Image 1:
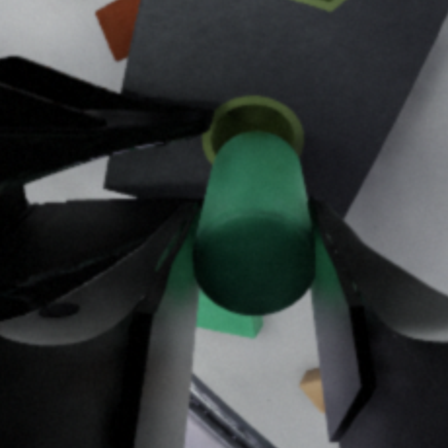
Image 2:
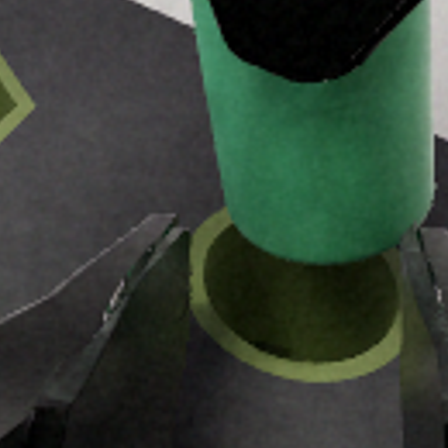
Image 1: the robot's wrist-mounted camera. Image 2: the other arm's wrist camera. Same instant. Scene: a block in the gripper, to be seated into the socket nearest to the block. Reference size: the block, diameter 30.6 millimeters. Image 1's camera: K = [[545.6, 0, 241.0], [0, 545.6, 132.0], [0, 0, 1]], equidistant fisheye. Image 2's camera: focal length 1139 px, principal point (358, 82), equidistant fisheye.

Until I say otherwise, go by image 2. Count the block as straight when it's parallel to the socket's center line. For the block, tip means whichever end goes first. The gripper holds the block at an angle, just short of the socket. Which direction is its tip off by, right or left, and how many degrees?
Right, 16 degrees
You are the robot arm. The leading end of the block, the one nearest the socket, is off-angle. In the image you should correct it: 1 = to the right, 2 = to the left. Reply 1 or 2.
2
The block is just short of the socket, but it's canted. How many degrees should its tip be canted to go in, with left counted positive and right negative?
+16°
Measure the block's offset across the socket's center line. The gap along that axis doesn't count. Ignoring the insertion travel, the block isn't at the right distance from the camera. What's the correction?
Bring it closer to the camera.
